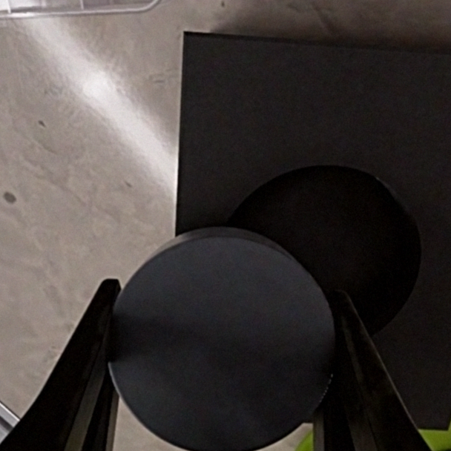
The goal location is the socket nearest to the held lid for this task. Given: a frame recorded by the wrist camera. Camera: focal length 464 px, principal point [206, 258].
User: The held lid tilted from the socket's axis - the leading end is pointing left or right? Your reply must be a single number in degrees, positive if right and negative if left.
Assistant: -3
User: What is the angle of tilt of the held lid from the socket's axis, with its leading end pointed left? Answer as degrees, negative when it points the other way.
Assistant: 3
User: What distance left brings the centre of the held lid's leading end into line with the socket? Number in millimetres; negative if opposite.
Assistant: -28.0
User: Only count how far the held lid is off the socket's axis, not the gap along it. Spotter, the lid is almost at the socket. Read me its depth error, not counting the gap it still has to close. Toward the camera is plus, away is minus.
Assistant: -1.4 mm
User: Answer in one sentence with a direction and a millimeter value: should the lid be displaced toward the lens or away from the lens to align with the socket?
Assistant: It should be displaced 1.4 mm toward the lens.
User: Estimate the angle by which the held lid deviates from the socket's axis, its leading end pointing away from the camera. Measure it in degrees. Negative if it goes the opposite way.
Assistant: 12
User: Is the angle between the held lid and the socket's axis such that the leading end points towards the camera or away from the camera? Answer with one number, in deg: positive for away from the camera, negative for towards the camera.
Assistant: 12
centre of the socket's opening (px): [317, 267]
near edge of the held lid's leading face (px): [190, 231]
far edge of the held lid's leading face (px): [248, 414]
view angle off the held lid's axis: 17 degrees
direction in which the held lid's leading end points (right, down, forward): [0.02, -0.16, 0.99]
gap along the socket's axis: 14.5 mm
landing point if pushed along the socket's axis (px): [218, 299]
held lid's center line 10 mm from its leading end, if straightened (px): [221, 347]
